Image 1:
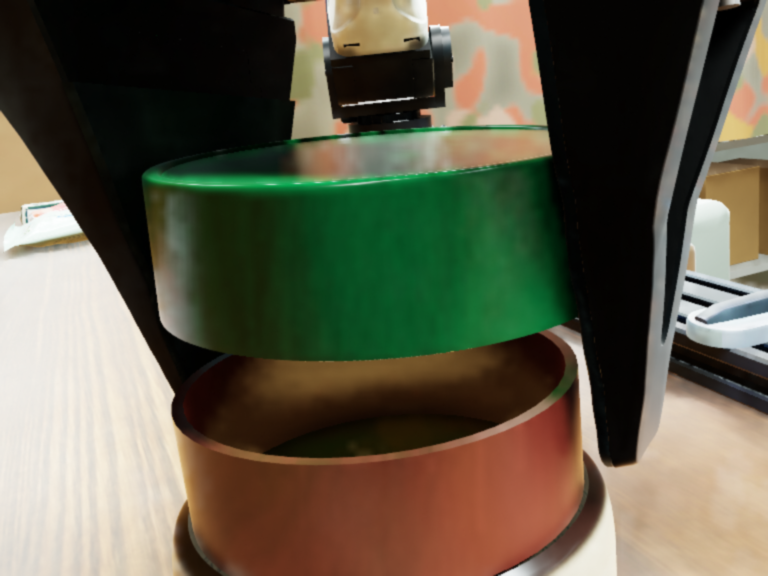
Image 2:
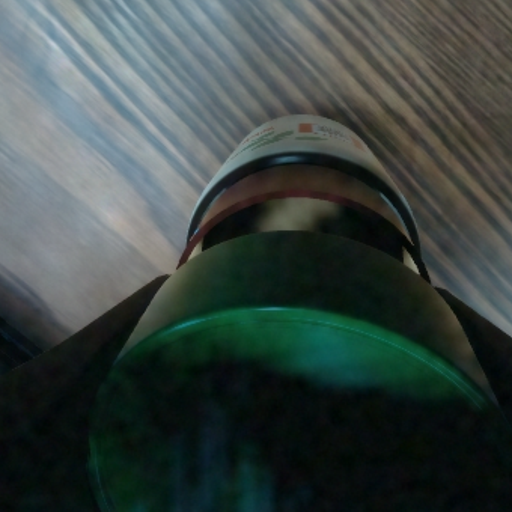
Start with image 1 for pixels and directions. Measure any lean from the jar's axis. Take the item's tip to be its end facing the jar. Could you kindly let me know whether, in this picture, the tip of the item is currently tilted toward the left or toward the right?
The tip is tilted toward the left.

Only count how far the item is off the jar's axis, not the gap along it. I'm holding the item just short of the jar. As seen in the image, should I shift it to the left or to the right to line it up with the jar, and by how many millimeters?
To the left, 3.3 mm

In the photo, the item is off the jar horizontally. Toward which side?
The right side

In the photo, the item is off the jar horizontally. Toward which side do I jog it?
The left side

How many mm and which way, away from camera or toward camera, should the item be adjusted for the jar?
6.7 mm toward the camera.

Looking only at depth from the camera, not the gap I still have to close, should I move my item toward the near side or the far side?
Toward the near side.
